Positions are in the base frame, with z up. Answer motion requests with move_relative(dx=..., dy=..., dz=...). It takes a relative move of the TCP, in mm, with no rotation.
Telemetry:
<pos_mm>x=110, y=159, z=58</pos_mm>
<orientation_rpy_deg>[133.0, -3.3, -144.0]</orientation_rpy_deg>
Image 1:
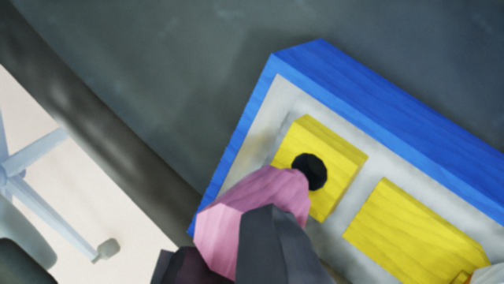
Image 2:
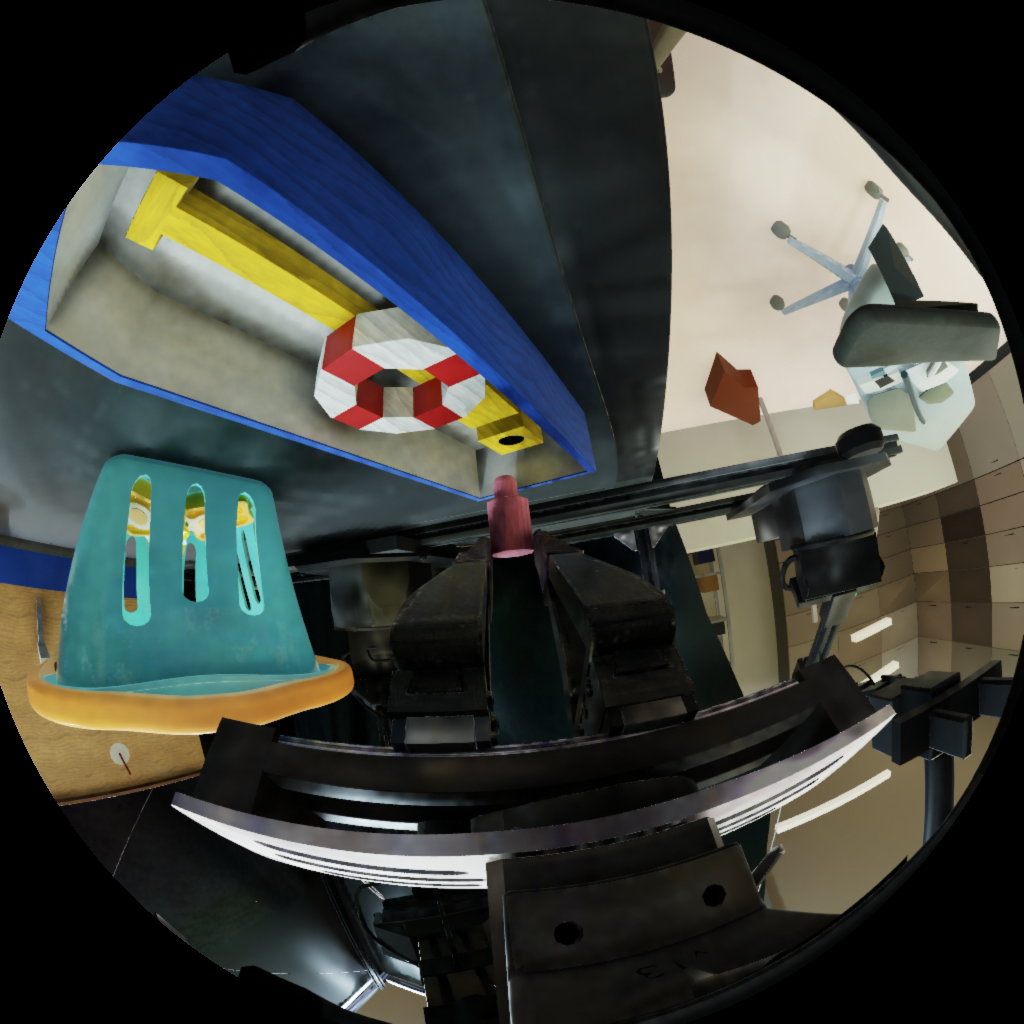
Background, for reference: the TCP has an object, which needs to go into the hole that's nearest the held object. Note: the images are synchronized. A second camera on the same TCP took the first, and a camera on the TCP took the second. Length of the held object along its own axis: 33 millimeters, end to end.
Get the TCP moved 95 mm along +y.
move_relative(dx=0, dy=95, dz=0)

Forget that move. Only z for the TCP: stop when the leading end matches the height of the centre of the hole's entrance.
move_relative(dx=0, dy=0, dz=-16)
